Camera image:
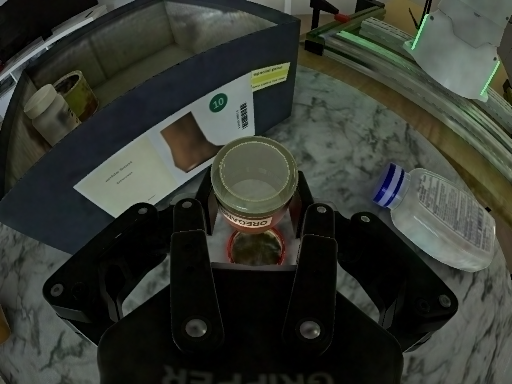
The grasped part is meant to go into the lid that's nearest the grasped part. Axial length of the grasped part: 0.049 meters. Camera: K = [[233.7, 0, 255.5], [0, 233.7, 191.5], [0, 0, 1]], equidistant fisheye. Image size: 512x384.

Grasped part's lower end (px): [252, 205]
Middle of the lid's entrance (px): [256, 248]
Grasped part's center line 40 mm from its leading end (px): [254, 177]
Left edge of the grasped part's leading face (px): [222, 208]
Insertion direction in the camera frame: [0.04, 0.47, 0.88]
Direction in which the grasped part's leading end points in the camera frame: [-0.04, 0.42, 0.91]
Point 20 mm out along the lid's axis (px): [254, 241]

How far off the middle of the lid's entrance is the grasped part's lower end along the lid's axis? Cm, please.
Can't tell exactly when looking along the axis: probably 1.50 to 3.30 cm. A look from the side would help.
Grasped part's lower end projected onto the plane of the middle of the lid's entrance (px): [254, 220]
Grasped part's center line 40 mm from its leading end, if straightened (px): [248, 173]

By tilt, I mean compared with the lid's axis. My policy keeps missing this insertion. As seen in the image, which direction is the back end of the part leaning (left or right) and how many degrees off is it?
Right, 4 degrees

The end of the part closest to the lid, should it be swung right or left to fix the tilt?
It should be swung right.

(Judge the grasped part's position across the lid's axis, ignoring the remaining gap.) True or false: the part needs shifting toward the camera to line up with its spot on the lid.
True

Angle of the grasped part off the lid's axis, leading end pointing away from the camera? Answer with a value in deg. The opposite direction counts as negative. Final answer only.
3

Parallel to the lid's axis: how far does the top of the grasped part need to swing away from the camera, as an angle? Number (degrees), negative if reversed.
3
